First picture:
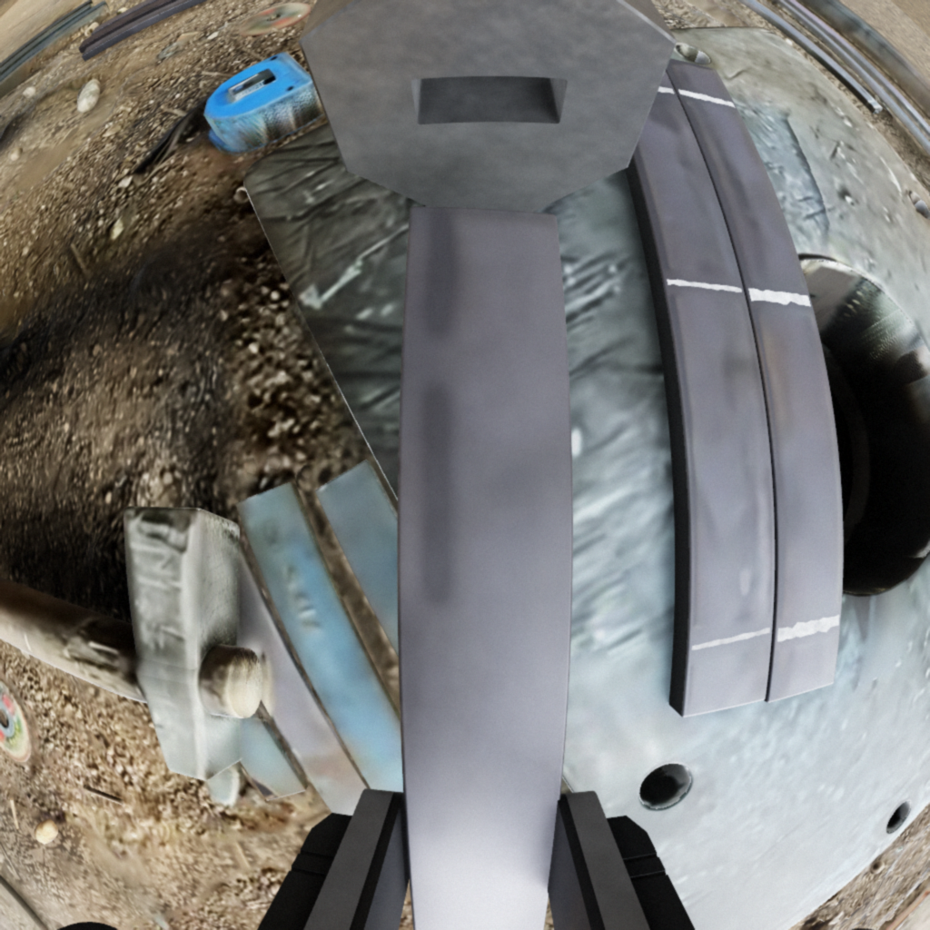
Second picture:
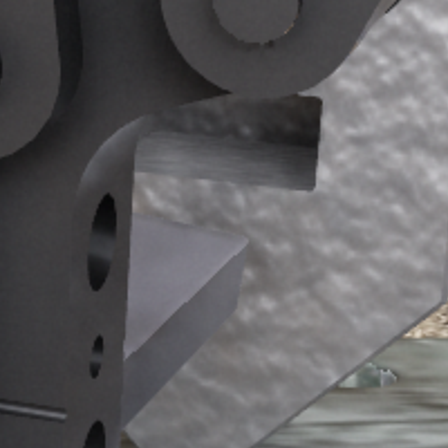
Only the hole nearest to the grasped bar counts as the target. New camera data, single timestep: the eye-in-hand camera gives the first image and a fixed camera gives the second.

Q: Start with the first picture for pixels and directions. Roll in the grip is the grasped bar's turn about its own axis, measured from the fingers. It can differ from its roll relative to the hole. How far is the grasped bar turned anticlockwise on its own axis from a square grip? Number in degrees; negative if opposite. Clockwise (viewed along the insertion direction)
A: -5.7
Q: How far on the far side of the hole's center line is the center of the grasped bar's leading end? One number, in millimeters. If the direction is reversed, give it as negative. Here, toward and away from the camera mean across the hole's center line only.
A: +10
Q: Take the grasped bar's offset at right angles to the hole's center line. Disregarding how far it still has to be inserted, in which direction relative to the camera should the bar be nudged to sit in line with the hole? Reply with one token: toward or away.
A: toward
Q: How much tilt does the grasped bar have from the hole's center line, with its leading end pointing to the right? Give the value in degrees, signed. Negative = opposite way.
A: +1.3
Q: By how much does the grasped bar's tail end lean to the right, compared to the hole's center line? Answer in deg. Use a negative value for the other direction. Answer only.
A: -1.3
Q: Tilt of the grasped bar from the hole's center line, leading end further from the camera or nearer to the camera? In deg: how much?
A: nearer, 0.4 deg
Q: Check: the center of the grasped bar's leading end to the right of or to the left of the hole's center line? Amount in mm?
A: left, 3 mm
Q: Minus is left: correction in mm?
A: 3 mm
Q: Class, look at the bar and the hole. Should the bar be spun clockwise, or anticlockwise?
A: anticlockwise
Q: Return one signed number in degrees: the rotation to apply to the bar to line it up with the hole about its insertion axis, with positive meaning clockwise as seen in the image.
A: -5.4
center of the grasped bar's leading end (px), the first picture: (481, 222)
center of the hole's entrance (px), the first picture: (489, 99)
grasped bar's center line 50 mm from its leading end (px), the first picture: (483, 517)
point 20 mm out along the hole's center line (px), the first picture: (495, 173)
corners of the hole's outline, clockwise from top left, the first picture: (410, 79), (568, 79), (559, 123), (417, 124)
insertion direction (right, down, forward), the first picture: [-0.02, -0.99, 0.12]
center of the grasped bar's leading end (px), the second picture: (140, 251)
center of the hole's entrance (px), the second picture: (208, 132)
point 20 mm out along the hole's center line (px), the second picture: (170, 161)
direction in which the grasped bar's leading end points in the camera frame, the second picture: [0.26, -0.23, 0.94]
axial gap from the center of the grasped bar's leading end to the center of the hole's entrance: 23 mm
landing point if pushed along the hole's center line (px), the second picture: (185, 211)
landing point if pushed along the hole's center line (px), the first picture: (477, 137)
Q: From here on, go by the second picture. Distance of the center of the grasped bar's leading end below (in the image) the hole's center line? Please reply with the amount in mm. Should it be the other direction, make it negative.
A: +10
